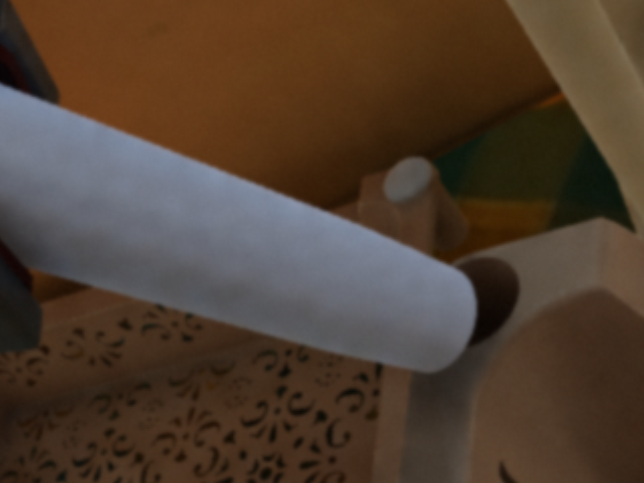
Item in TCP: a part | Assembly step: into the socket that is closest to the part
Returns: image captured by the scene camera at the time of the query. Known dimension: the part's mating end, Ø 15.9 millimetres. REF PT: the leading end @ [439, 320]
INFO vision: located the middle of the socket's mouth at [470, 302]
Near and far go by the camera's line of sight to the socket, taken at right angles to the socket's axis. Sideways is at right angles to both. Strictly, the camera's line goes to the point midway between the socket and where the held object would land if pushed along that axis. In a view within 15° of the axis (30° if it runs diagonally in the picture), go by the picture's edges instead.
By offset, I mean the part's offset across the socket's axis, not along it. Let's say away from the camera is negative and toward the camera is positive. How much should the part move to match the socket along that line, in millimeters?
-6.3 mm
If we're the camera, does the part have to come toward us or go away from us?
away from us
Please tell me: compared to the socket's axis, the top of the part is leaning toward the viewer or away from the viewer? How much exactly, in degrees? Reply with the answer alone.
toward, 1°
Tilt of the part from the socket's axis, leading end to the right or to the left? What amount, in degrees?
right, 22°
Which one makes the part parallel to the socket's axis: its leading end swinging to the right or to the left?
left
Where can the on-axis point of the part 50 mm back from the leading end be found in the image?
[119, 213]
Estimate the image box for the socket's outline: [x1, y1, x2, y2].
[422, 257, 520, 349]
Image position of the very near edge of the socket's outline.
[497, 332]
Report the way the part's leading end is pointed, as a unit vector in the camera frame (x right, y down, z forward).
[0.72, 0.23, 0.65]
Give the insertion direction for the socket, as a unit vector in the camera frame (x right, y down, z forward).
[0.48, 0.53, 0.70]
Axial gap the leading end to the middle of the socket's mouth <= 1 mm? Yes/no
no
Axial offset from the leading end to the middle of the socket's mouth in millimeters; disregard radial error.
7.5 mm
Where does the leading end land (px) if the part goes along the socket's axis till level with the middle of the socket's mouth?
[464, 348]
